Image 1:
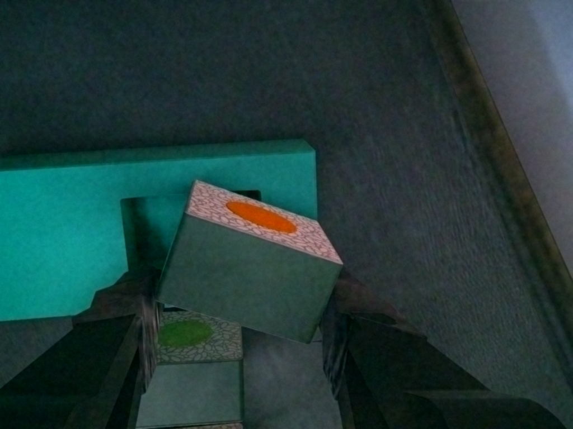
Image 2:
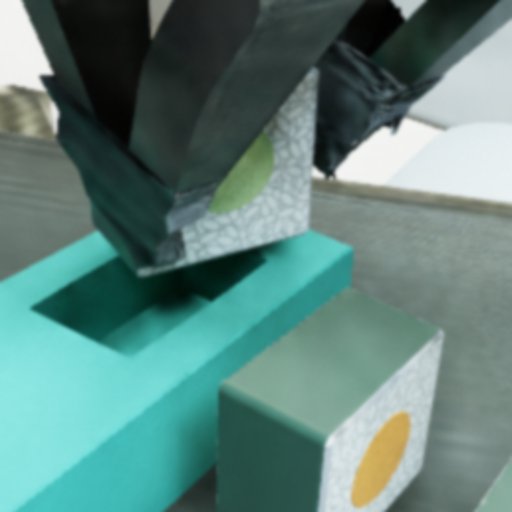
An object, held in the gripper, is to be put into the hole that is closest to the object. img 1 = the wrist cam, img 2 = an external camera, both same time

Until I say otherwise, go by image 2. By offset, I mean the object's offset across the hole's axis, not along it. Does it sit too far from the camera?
Yes.
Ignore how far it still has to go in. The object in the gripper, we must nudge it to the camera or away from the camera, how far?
To the camera, 10.8 mm.
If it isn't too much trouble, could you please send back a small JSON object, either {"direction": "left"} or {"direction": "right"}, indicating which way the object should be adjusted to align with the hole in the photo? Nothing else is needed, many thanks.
{"direction": "left"}
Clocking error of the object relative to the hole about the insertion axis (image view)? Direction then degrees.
CW 23 deg
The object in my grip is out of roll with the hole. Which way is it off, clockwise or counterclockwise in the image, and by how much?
Clockwise, by 23°.
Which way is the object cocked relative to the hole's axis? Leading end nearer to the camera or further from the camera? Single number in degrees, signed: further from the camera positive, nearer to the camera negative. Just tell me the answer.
0
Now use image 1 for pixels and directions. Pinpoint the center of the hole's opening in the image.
(194, 233)
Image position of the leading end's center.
(244, 234)
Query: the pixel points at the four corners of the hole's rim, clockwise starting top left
(119, 197), (260, 188), (265, 268), (129, 278)
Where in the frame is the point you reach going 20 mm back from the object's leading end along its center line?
(248, 257)
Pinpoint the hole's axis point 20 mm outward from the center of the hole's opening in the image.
(190, 256)
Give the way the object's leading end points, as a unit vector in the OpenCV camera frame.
[-0.11, -0.25, 0.96]
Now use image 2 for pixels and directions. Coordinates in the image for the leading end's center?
(204, 230)
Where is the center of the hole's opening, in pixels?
(156, 282)
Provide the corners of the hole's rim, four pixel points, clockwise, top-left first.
(26, 308), (177, 221), (270, 261), (130, 358)
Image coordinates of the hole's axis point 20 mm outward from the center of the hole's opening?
(151, 192)
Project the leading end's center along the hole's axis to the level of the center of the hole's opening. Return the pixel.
(204, 251)
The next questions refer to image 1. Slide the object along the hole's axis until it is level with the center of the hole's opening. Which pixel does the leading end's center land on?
(244, 229)
